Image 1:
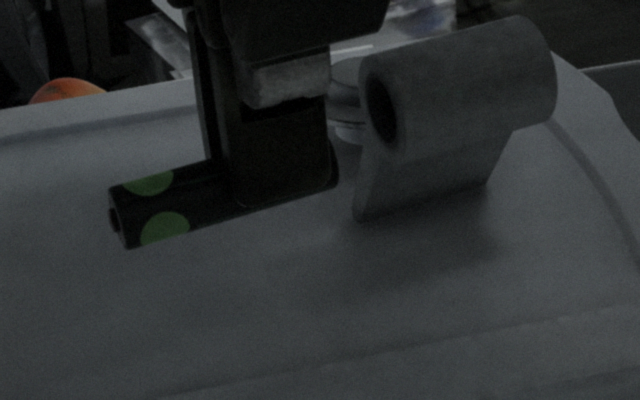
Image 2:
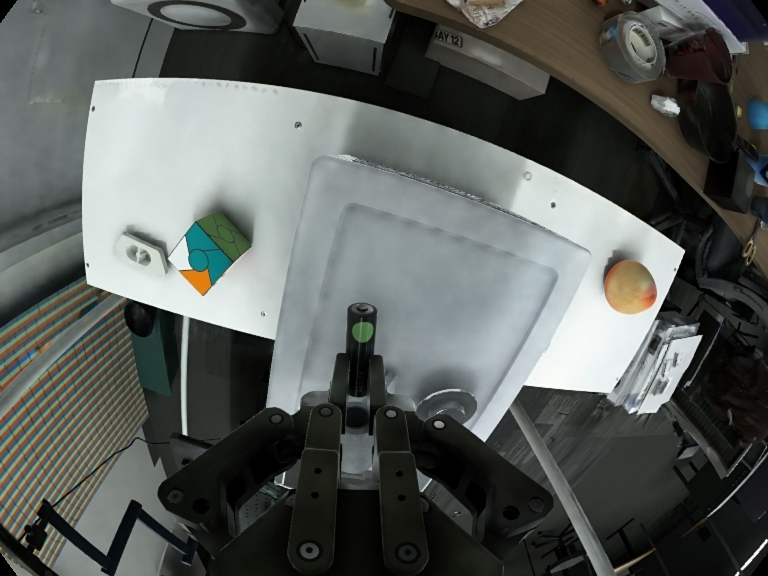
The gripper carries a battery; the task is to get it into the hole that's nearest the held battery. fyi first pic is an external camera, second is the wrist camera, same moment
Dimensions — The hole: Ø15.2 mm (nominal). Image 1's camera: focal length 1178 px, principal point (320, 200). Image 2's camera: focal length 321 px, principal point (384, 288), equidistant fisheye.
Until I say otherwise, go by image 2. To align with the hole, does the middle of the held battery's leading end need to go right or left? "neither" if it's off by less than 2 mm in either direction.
neither
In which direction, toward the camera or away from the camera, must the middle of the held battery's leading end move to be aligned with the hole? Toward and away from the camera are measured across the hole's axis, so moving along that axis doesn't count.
Toward
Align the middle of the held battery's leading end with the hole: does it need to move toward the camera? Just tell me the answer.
Yes
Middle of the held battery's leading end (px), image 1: (328, 157)
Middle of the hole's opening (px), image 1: (381, 110)
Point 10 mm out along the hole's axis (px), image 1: (340, 122)
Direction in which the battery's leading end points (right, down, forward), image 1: [0.92, -0.28, 0.29]
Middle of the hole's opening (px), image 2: (355, 417)
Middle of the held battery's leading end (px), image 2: (357, 389)
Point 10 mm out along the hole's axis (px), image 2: (356, 404)
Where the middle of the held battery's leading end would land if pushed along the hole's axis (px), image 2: (356, 407)
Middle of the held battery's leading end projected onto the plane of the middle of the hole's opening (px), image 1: (383, 141)
